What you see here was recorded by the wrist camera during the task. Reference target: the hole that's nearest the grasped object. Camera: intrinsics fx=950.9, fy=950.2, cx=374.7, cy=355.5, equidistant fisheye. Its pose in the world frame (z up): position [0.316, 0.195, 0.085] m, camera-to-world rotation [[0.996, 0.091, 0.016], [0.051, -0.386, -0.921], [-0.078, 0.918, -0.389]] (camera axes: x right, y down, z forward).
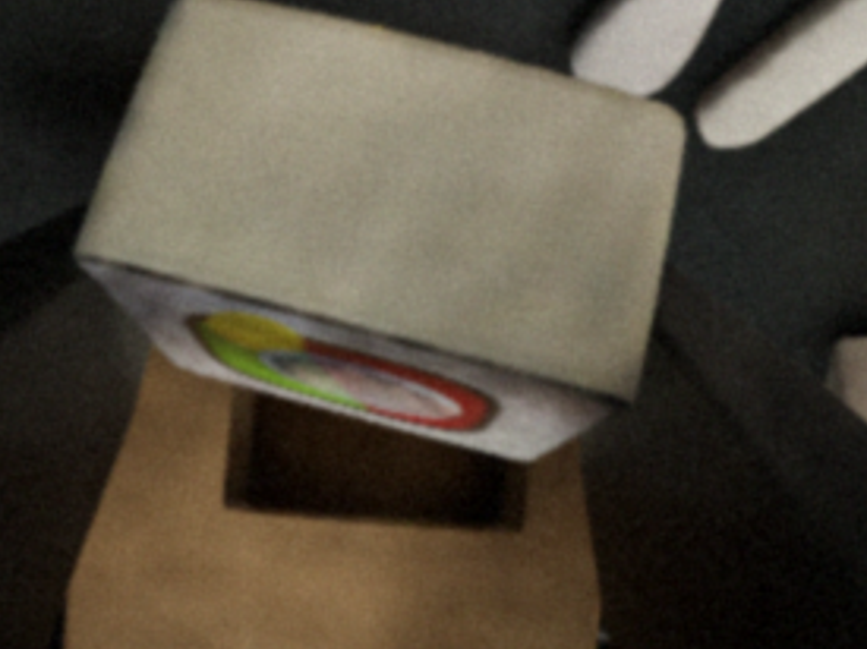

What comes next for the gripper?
Swing the grasped object's tail end 5° toward the bottom of the picture, pivoting on its leading end. Roll it 11° anticlockwise, as seen from its tail end. Move the grasped object 11 mm toward the bottom of the picture. Then push it straight in.

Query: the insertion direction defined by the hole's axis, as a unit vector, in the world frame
[0.03, -0.96, -0.27]

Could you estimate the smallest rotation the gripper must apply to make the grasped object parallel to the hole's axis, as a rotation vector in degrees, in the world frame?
[5, 0, 0]

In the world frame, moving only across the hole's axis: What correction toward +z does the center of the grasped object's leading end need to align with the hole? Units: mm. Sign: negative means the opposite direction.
+10

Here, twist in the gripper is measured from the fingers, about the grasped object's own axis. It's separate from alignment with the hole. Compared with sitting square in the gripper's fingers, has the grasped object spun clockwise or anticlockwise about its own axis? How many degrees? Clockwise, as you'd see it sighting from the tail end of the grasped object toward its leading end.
Clockwise, 10°

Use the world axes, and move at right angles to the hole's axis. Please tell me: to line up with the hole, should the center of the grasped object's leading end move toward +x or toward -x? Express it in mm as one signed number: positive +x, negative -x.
+1

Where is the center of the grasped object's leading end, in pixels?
(378, 313)

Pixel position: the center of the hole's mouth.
(379, 433)

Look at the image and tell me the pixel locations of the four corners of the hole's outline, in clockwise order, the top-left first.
(238, 331), (535, 355), (523, 534), (221, 510)

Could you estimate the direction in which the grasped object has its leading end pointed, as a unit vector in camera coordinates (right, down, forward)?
[-0.01, 0.21, 0.98]

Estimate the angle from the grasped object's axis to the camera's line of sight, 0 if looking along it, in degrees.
15°

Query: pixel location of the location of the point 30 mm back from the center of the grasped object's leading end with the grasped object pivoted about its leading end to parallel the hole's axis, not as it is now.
(378, 238)

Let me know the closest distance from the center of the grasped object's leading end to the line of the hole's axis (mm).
11 mm
